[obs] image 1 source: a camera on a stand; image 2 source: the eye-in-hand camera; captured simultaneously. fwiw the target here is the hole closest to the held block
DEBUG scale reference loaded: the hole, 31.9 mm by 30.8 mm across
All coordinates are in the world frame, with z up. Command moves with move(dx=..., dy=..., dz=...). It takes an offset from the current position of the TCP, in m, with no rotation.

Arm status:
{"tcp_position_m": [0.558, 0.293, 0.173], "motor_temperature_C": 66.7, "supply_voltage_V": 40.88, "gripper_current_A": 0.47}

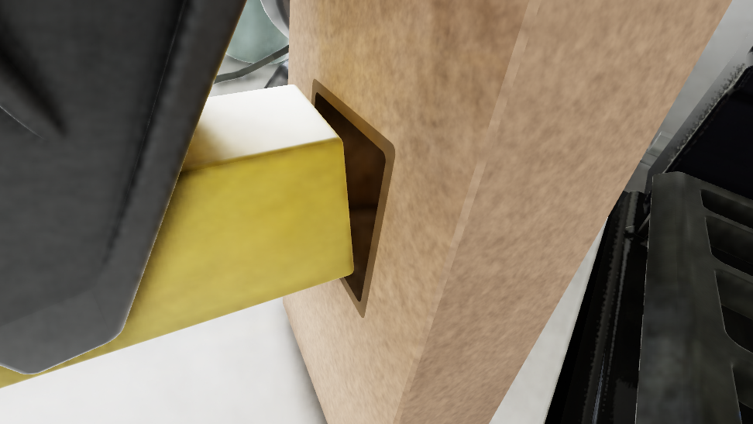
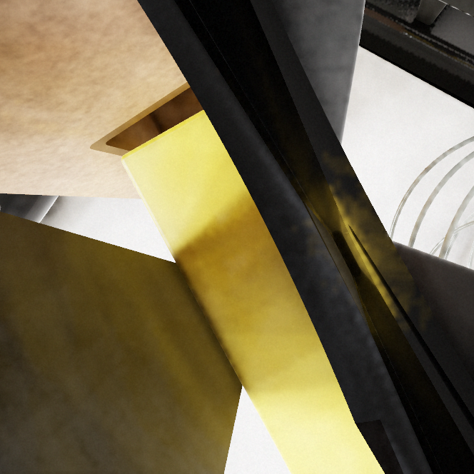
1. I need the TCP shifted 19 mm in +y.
move(dx=0.000, dy=0.019, dz=0.000)
